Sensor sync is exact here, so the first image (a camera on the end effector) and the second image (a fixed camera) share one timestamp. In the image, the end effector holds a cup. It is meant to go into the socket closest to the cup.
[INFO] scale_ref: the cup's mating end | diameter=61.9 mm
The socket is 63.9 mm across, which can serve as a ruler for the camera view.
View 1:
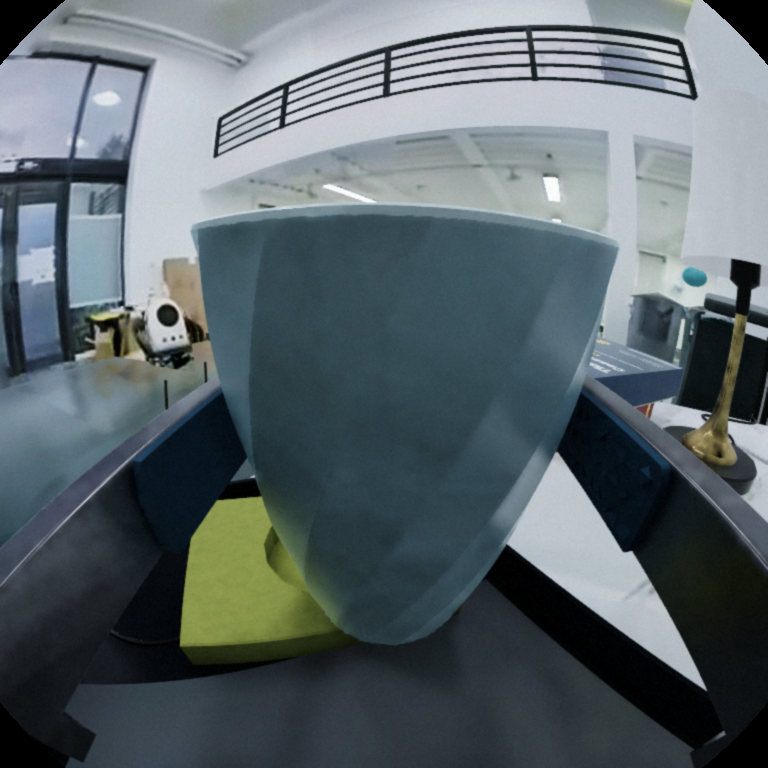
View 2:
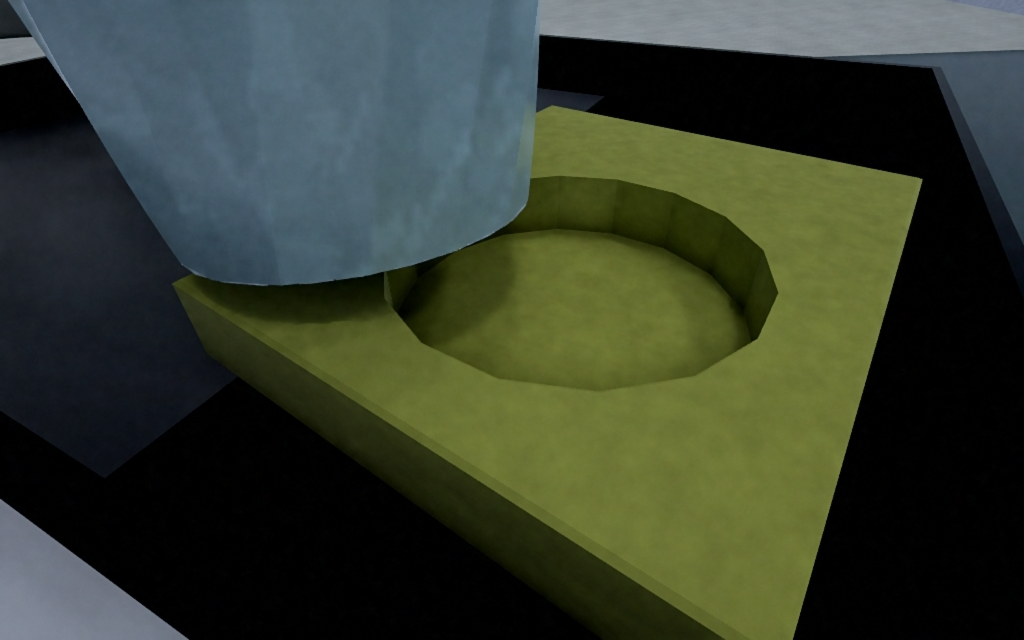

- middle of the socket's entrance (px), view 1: x=331, y=542
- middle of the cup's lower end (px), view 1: x=388, y=579
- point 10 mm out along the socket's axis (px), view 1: x=330, y=526
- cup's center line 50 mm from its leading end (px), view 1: x=393, y=496
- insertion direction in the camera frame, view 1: [-0.03, 0.95, 0.31]
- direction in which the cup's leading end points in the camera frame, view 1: [-0.02, 0.89, 0.45]
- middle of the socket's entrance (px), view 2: x=573, y=252
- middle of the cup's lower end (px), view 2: x=362, y=209
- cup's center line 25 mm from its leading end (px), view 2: x=323, y=49
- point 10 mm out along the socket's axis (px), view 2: x=577, y=198
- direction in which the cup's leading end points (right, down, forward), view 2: [0.09, 0.86, 0.51]
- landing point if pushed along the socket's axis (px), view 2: x=367, y=234
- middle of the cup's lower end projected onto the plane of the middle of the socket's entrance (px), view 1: x=387, y=587
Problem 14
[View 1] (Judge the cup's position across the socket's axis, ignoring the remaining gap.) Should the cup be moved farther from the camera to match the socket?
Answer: Yes
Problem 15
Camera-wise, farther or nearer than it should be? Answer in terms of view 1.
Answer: Nearer
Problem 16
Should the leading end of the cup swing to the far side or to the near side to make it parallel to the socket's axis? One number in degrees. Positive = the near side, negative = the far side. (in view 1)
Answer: +9
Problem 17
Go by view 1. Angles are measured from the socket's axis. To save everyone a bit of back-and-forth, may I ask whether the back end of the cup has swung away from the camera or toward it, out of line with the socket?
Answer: Toward
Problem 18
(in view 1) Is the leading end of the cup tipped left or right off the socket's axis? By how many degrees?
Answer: right, 1°
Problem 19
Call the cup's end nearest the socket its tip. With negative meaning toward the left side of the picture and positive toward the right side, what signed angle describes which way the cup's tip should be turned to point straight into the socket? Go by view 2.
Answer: -4°
